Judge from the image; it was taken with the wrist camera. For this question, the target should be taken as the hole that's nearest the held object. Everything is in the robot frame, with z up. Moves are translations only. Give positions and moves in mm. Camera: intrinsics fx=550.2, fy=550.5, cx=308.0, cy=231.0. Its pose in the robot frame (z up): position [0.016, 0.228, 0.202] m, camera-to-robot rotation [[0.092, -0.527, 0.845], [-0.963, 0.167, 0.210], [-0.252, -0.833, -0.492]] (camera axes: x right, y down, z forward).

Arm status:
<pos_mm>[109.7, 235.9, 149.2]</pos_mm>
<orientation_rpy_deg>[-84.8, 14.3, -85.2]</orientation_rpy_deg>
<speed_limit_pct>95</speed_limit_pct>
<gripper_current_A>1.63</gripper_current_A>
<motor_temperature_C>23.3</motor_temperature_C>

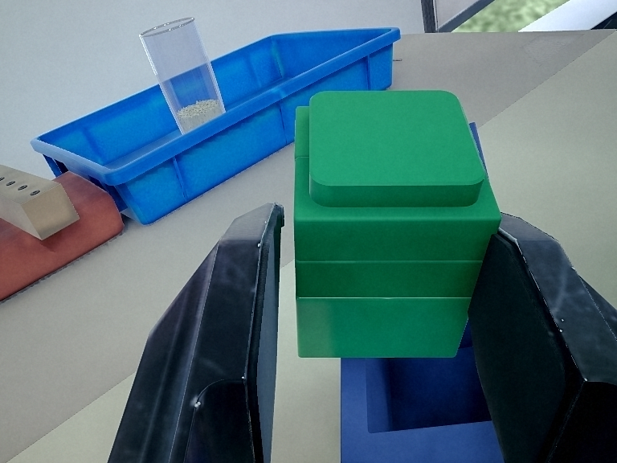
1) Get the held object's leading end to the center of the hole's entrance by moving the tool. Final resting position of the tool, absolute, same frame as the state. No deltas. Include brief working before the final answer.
Now at [109.7, 235.9, 149.2]
Move by [9.9, -8.4, -32.6]
x: 109.7 + 9.9 = 119.6
y: 235.9 - 8.4 = 227.5
z: 149.2 - 32.6 = 116.6
Final answer: [119.6, 227.5, 116.6]
